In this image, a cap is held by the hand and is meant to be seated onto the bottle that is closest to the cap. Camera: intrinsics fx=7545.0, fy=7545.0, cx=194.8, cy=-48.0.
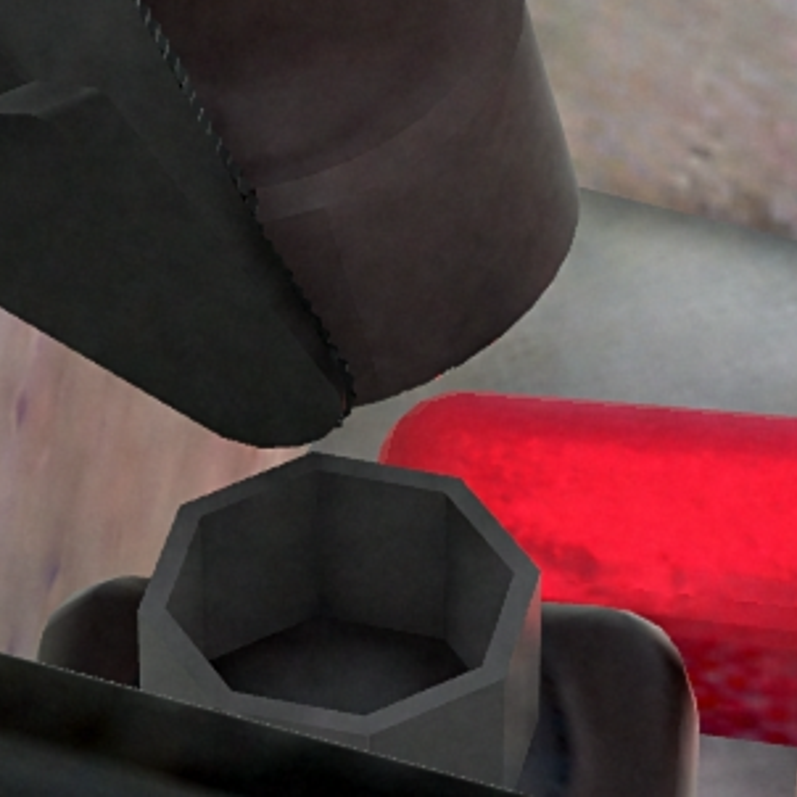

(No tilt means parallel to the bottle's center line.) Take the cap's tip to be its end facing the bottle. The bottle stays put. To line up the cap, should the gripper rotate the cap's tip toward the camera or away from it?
Rotate the tip 2° away from the camera.
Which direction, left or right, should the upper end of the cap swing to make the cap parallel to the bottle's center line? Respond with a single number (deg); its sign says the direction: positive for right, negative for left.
13
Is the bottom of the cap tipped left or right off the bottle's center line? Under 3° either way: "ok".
right
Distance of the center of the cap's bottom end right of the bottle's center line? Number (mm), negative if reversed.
-0.3
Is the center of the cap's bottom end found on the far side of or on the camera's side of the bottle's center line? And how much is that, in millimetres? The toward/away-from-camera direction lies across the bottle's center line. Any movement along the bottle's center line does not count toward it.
0.3 mm to the far side
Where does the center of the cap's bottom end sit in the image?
[332, 251]
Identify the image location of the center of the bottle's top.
[340, 590]
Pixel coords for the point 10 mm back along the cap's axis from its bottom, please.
[287, 111]
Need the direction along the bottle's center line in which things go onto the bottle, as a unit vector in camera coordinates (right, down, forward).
[0.02, 0.77, 0.64]
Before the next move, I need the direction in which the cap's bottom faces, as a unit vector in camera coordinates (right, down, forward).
[0.25, 0.76, 0.60]
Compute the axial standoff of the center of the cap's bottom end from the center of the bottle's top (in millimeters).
25.2
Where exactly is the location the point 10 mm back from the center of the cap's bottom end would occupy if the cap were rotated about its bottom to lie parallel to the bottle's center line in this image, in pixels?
[331, 111]
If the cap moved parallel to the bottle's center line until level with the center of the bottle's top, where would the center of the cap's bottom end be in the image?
[335, 586]
